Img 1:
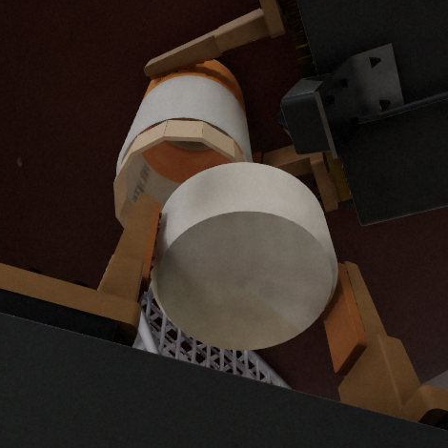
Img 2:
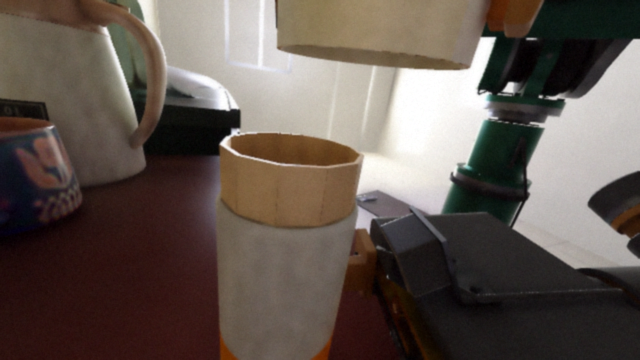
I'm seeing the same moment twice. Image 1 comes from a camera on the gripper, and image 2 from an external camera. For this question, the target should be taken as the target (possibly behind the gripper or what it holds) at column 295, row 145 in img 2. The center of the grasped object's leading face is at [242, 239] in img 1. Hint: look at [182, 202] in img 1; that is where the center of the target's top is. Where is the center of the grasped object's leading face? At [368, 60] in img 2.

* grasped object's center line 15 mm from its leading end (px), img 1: [243, 268]
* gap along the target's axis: 2.83 cm
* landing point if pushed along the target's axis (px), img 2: [350, 155]
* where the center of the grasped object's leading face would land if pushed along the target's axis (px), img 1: [239, 200]

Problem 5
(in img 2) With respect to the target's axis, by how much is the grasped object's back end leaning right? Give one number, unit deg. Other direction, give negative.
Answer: -1.3

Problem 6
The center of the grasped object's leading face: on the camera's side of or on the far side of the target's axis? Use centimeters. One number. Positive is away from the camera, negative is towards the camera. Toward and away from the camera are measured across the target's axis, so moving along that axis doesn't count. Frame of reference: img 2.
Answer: -0.41

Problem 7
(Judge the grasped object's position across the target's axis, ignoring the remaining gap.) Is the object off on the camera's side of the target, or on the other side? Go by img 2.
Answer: the camera's side

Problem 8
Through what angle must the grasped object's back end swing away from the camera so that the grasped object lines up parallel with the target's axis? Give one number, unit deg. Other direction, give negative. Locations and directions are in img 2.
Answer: 4.8

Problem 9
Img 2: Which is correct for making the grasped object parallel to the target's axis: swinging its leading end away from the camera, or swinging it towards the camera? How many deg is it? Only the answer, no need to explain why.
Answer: 4.8 degrees towards

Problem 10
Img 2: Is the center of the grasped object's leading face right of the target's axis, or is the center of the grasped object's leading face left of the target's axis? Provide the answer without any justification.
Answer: right

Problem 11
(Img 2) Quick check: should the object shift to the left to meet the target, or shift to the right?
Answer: It should shift to the left.

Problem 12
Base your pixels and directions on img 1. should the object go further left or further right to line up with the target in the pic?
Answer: further left

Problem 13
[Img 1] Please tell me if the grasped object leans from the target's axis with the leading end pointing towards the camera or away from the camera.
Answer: towards
